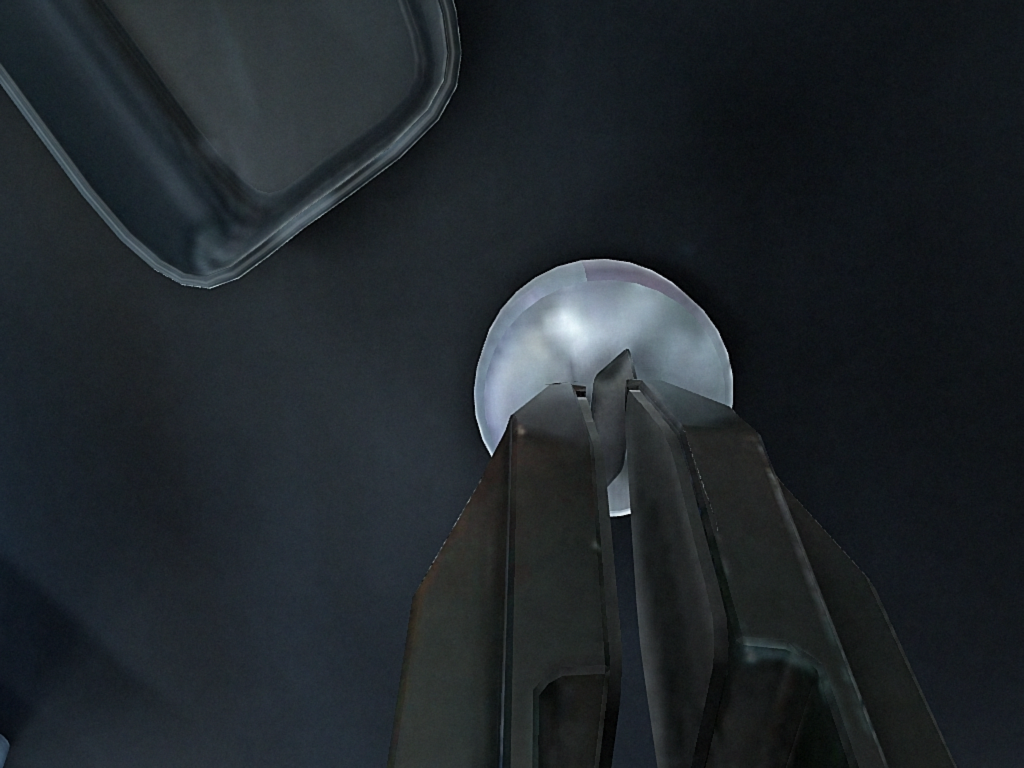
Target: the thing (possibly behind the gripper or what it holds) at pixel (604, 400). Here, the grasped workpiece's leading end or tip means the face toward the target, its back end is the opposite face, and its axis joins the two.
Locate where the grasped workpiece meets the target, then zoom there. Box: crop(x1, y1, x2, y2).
crop(390, 210, 830, 650)
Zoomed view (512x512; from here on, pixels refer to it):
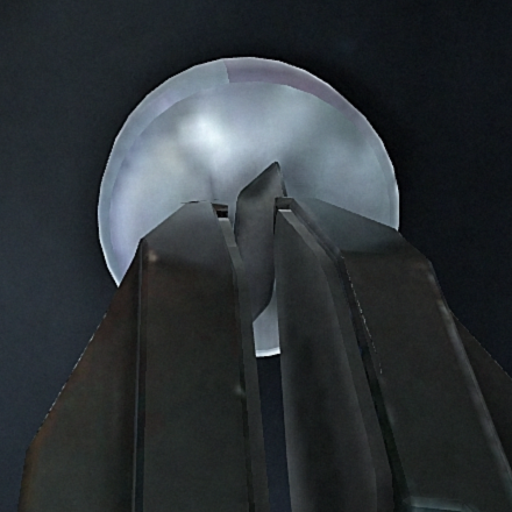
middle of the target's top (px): (249, 221)
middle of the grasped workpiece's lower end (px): (256, 244)
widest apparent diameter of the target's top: 298 px
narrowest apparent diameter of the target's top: 284 px
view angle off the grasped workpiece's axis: 6°
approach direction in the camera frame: [0.03, -0.25, 0.97]
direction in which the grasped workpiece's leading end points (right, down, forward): [0.01, 0.06, 1.00]
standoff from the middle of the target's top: 7.8 mm
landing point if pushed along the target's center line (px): (250, 225)
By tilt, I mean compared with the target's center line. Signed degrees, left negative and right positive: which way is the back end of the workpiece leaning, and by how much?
+6°
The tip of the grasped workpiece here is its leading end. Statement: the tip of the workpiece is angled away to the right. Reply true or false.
false
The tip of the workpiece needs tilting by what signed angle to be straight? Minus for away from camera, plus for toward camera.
+17°
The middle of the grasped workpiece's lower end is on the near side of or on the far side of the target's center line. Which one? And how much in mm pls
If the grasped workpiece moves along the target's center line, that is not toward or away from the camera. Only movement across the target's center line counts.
0.6 mm to the far side
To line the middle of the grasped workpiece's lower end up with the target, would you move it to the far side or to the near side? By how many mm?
0.6 mm to the near side
